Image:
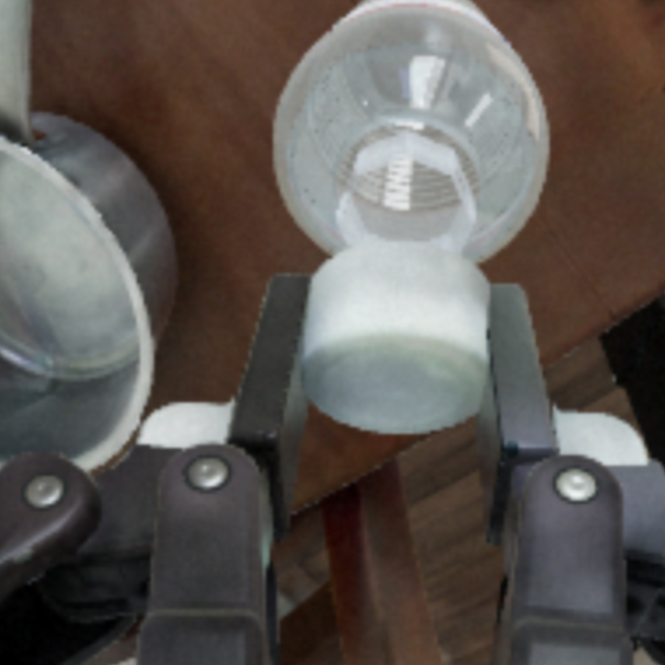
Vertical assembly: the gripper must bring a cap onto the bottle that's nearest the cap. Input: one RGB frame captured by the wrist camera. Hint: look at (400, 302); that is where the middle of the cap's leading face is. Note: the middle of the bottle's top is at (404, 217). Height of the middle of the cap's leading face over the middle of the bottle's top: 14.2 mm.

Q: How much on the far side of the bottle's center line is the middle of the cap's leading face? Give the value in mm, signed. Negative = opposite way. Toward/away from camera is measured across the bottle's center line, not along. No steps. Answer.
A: 9.4

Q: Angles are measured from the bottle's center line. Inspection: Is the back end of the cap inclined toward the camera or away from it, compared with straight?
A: The back end is inclined 25° away from the camera.

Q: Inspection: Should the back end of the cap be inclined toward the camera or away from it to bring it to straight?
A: The back end should be inclined 25° toward the camera.

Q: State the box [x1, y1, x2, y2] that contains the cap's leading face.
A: [308, 239, 493, 355]

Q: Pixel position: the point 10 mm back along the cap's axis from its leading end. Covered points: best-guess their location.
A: (398, 353)

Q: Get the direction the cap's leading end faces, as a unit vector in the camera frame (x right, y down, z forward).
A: [0.01, -0.68, 0.73]

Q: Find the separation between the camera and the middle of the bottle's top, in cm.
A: 13.9 cm

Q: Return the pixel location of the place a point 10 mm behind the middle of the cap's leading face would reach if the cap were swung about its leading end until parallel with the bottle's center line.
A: (398, 331)

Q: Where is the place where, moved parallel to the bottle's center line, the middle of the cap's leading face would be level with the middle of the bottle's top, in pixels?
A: (402, 267)
